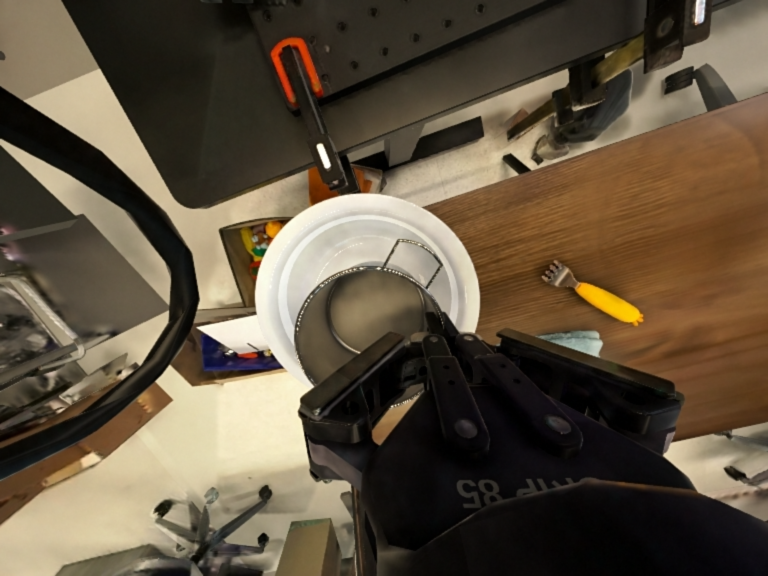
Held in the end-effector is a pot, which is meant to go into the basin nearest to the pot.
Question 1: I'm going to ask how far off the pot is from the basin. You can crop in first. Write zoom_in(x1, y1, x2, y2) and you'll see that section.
zoom_in(110, 80, 570, 540)
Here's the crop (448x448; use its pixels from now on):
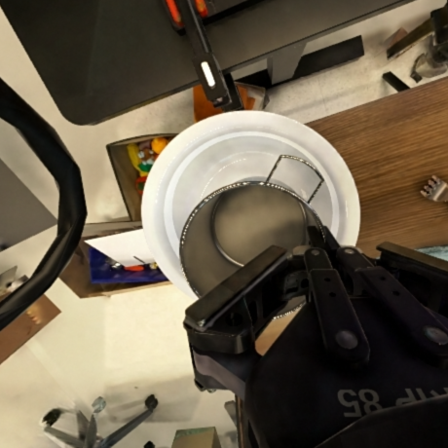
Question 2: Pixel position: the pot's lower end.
[258, 225]
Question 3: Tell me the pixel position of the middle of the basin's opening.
[250, 224]
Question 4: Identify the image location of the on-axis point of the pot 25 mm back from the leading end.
[257, 234]
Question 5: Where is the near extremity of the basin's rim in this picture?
[264, 117]
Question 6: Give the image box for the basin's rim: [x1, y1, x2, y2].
[147, 116, 352, 307]
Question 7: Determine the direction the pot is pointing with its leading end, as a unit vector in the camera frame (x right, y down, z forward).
[0.02, -0.20, 0.98]
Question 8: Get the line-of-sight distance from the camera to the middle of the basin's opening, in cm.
22.4 cm
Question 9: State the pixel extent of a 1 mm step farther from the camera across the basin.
1.0
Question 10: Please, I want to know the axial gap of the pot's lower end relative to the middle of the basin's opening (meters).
0.011
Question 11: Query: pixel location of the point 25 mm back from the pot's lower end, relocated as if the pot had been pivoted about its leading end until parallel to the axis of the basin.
[257, 237]
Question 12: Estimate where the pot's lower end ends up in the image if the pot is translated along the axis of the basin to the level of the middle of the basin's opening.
[259, 221]
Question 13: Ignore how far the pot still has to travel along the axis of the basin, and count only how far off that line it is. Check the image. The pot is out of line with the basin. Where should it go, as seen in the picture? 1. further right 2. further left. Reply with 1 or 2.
2
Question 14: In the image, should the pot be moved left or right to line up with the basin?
Left
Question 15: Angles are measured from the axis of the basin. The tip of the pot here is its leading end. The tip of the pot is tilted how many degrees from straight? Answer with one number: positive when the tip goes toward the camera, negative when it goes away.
-6°
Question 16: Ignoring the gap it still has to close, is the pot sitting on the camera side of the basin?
Yes
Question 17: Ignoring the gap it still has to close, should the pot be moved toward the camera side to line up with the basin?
No
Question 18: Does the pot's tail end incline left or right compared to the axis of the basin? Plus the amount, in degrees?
2 deg left
